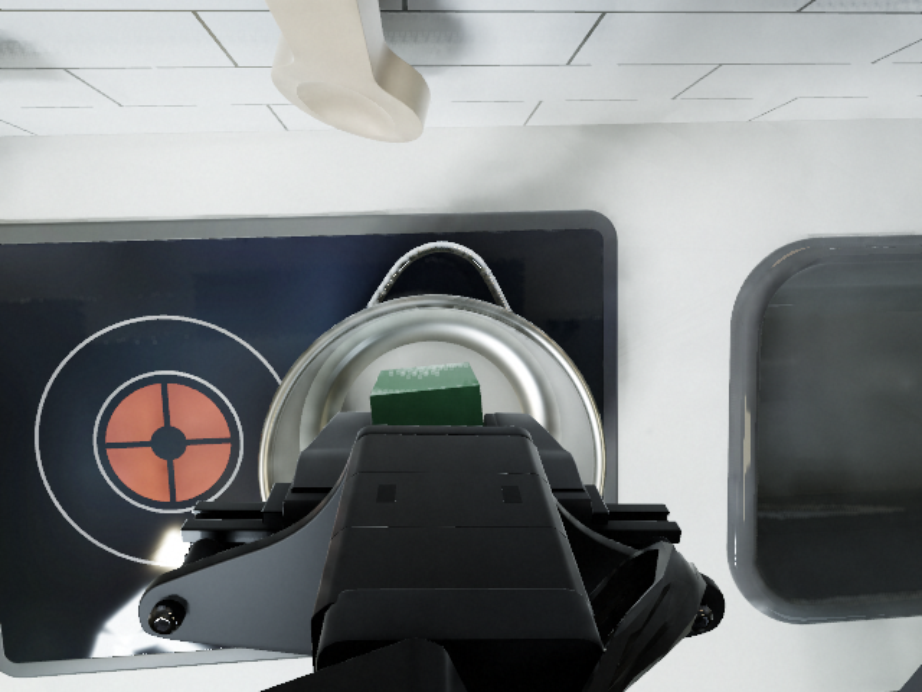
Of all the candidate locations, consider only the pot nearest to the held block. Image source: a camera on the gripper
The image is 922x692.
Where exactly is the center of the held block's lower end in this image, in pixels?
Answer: (430, 425)
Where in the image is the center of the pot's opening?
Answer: (436, 469)
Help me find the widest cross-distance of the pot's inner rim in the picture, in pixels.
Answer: 332 px
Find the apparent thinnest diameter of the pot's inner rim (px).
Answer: 320 px
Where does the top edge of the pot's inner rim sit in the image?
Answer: (435, 303)
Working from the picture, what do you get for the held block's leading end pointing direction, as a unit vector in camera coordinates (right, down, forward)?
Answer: [-0.06, -0.12, 0.99]
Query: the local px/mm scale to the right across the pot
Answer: 2.9
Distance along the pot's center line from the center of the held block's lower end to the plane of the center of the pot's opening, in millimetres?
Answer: 28.7 mm
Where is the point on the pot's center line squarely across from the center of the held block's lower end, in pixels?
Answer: (439, 498)
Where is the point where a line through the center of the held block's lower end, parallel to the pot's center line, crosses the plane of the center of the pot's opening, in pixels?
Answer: (428, 406)
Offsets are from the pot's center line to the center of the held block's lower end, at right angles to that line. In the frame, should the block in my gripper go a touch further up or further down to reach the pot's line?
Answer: down
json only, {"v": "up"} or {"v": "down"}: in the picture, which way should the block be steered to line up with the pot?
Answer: {"v": "down"}
